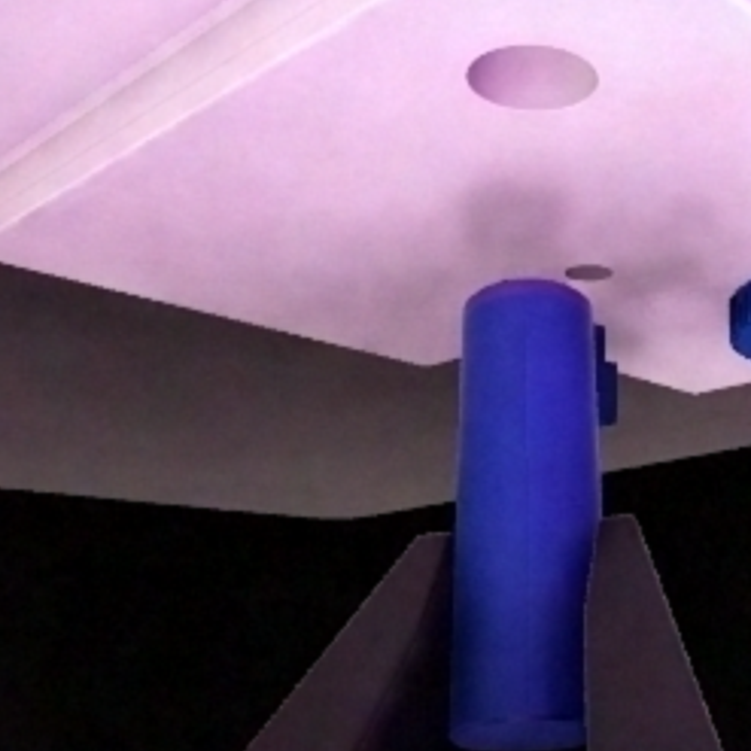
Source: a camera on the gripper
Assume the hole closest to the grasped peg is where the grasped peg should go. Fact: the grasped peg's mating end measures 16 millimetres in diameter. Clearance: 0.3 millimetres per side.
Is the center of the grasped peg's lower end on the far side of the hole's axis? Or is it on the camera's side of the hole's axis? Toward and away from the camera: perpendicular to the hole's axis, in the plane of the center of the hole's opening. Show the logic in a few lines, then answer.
Leading end at [528, 310], hole at [532, 80]
Gap along the axis ≈ 29.5 mm
Pushed straight in, it lands at [532, 99]
Its miss has a component of 18.9 px away from the camera
Scale that way ≈ 3.78 px/mm
Offset = 18.9 / 3.78 = 5.0 mm
=> Far side
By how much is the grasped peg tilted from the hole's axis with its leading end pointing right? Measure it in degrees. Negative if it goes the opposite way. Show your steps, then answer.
Leading end at [528, 310]
30 mm back along its center line: [529, 546]
If it were straight, that would be at [522, 560]
The difference has a component of 6.4 px right
At about 9.04 px/mm, that's 6.4 / 9.04 = 0.7 mm
Its back end leans asin(0.7 / 30) = 1° that way, so its leading end points left
=> -1
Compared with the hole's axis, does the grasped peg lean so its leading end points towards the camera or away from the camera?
Away
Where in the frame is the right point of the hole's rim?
[598, 83]
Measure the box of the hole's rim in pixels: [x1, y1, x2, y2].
[467, 46, 597, 112]
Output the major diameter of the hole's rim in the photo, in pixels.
130 px
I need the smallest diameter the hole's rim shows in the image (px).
65 px
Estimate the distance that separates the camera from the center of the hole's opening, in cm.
14.5 cm
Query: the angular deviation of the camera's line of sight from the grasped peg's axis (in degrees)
59°
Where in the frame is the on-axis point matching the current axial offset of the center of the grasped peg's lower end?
[527, 297]
